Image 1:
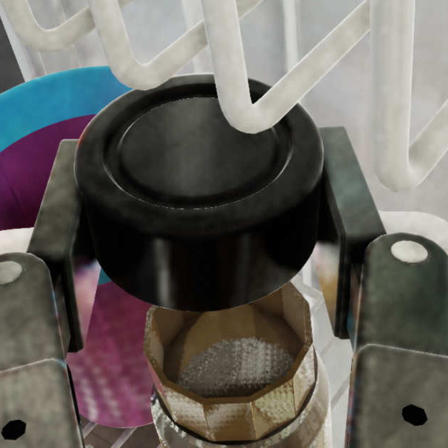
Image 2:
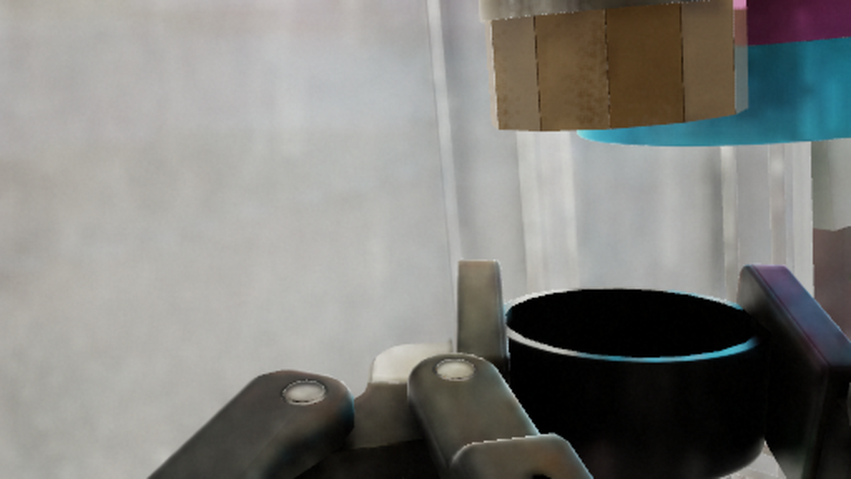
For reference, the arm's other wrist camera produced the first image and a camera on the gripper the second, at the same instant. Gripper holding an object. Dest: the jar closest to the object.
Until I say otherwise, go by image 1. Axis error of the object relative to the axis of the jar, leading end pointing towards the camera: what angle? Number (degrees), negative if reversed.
-1
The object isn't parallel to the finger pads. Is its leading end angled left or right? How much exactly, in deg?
2° right
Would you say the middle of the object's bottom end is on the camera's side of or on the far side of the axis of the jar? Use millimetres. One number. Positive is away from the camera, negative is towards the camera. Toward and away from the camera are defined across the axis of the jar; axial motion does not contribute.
1.8
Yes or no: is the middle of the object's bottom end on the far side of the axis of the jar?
Yes
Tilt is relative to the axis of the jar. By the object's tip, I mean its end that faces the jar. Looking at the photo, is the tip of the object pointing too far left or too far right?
It's pointing too far left.
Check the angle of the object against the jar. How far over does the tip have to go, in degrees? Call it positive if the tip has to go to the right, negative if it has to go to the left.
+4°
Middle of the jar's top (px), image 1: [225, 326]
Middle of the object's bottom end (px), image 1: [204, 219]
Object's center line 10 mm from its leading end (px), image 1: [201, 181]
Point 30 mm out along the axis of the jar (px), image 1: [209, 234]
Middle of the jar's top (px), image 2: [617, 117]
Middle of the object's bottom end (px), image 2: [627, 318]
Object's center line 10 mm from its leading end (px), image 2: [626, 378]
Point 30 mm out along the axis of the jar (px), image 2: [625, 308]
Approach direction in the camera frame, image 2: [-0.08, -0.97, -0.21]
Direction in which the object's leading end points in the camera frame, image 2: [-0.02, -0.98, -0.20]
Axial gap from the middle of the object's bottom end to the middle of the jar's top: 32.3 mm
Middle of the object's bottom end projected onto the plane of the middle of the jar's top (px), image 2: [619, 116]
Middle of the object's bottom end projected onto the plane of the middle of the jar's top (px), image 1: [223, 319]
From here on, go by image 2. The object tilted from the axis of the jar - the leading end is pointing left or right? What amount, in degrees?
4° right
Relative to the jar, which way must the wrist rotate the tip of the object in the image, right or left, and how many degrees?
Left, 4 degrees
